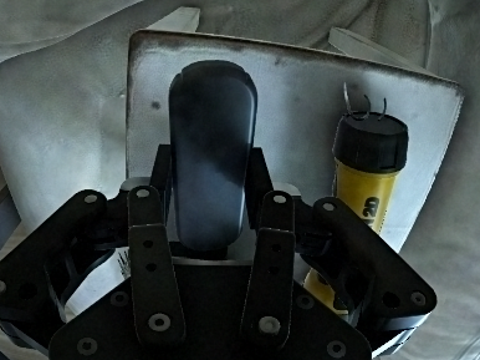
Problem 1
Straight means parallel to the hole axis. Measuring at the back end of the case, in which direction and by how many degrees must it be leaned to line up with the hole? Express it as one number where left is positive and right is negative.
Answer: +4°
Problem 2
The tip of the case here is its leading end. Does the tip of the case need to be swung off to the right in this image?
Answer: Yes.
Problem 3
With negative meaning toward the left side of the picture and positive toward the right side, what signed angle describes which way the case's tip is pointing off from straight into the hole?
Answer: -4°
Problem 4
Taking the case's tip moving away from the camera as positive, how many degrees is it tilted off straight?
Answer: 9°
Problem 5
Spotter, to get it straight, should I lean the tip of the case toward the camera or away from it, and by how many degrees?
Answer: Toward the camera, 9°
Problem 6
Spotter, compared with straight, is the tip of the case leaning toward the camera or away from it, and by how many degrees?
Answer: Away from the camera, 9°
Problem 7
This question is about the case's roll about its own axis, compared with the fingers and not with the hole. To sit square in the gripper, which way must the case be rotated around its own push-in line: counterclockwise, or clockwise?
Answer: It must be rotated clockwise, by 7 degrees.
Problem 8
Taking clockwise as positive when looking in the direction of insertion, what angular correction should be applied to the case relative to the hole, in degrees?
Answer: 14°
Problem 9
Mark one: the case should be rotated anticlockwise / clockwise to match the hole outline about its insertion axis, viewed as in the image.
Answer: clockwise
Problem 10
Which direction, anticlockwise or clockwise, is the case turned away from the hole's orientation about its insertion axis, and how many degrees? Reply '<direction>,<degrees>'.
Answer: anticlockwise,14
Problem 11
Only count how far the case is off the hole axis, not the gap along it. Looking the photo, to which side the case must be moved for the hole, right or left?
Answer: Left
